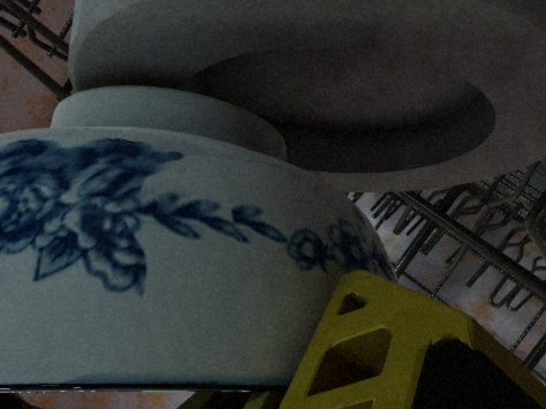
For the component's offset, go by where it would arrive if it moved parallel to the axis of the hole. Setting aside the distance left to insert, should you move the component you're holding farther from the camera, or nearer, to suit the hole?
Nearer
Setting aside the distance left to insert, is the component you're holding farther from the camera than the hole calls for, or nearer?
Farther
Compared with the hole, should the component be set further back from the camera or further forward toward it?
Further forward
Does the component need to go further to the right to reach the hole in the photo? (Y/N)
Y
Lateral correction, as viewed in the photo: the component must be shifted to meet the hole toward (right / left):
Right
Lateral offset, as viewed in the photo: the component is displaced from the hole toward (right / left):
Left
